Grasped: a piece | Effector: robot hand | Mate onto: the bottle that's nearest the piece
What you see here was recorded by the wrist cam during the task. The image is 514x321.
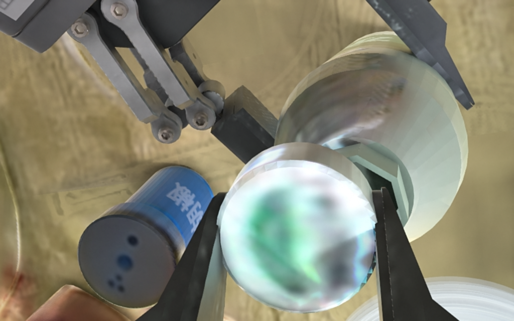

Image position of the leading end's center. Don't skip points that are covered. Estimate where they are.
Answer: (301, 213)
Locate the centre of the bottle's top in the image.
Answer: (349, 210)
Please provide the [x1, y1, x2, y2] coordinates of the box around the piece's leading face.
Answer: [229, 141, 376, 280]
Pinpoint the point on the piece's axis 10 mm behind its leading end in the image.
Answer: (298, 232)
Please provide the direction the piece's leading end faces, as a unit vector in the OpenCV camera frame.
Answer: [0.13, -0.29, 0.95]
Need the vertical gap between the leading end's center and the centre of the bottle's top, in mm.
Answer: 11 mm
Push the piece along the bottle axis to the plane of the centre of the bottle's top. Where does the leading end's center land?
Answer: (310, 195)
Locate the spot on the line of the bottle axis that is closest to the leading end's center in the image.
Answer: (344, 229)
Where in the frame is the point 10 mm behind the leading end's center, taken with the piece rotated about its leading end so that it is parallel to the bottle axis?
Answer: (293, 231)
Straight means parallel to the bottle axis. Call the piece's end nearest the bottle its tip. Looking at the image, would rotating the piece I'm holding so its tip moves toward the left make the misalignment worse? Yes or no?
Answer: Yes
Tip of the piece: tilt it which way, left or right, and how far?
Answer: 6° to the right
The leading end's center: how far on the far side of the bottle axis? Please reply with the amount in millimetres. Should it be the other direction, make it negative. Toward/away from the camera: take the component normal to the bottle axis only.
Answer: 0
